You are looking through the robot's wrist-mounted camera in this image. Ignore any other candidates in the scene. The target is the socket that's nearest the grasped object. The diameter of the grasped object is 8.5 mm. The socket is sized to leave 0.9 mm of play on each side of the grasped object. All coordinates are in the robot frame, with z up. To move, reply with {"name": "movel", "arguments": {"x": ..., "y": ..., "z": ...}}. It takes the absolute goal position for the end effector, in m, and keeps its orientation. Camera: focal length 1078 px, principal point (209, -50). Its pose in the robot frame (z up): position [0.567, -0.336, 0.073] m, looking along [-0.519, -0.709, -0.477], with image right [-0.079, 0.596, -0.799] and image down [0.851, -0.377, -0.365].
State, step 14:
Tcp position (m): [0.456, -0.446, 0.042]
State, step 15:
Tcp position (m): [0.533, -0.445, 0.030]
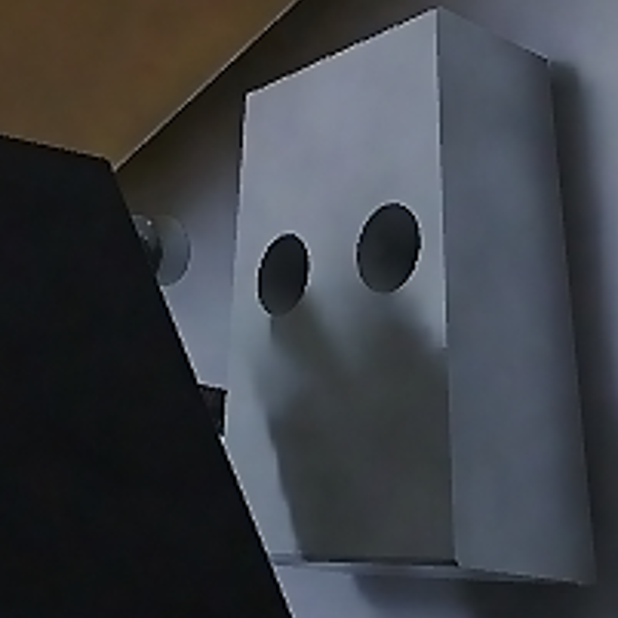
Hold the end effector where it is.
{"name": "movel", "arguments": {"x": 0.533, "y": -0.445, "z": 0.030}}

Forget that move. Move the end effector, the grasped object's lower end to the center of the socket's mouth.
{"name": "movel", "arguments": {"x": 0.533, "y": -0.441, "z": 0.015}}
